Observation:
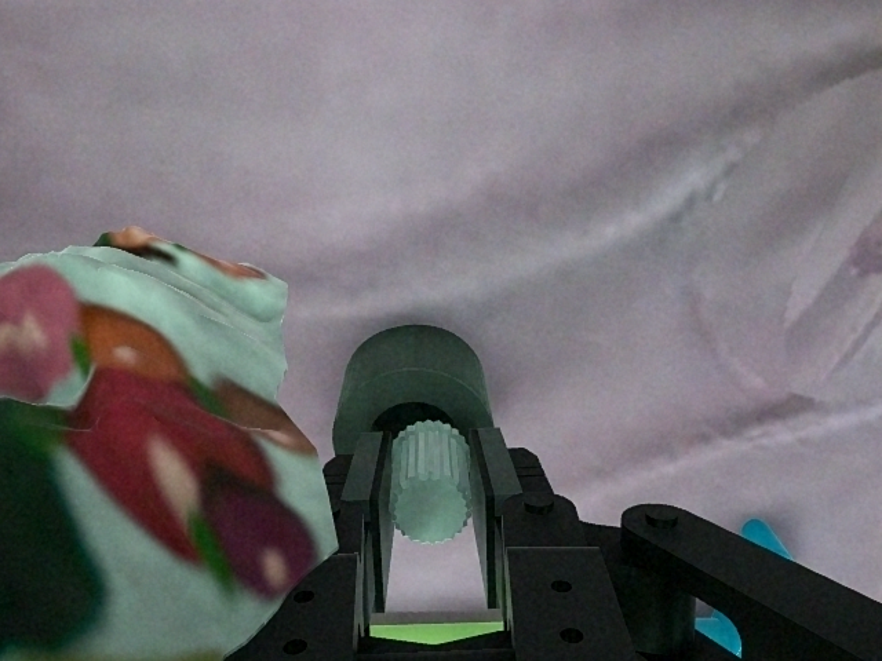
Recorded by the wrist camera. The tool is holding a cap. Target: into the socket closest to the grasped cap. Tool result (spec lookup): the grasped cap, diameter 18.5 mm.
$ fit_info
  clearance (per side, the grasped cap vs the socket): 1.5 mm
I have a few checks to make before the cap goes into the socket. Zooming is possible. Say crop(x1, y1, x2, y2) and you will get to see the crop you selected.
crop(350, 370, 560, 580)
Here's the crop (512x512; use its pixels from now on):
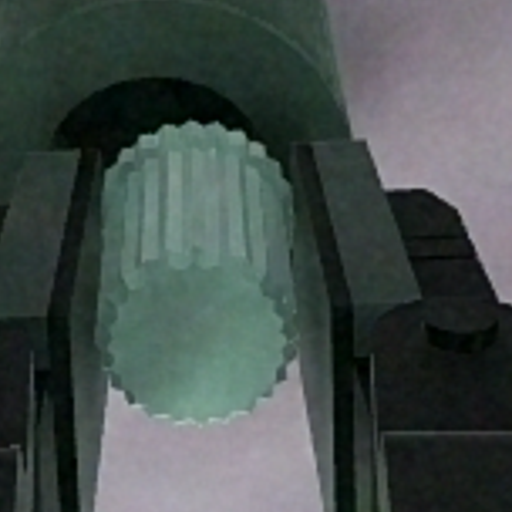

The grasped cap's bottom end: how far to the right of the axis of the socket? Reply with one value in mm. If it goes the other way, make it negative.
3.7

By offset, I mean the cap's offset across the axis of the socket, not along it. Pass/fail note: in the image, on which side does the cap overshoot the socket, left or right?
Right

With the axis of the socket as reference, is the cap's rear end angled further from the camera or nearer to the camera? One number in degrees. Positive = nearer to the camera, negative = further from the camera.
8

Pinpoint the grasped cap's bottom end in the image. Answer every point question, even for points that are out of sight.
[195, 211]

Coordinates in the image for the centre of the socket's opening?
[156, 173]

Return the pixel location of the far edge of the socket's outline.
[157, 266]

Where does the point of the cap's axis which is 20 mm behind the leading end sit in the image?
[196, 323]

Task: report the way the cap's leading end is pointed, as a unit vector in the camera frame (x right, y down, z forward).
[-0.02, -0.28, 0.96]

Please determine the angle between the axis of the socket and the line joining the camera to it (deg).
33 degrees

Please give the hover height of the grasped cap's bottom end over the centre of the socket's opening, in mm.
6.3 mm

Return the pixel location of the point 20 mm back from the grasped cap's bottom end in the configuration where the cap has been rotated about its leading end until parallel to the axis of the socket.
[198, 351]

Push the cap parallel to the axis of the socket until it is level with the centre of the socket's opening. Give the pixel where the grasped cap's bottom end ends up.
[194, 174]
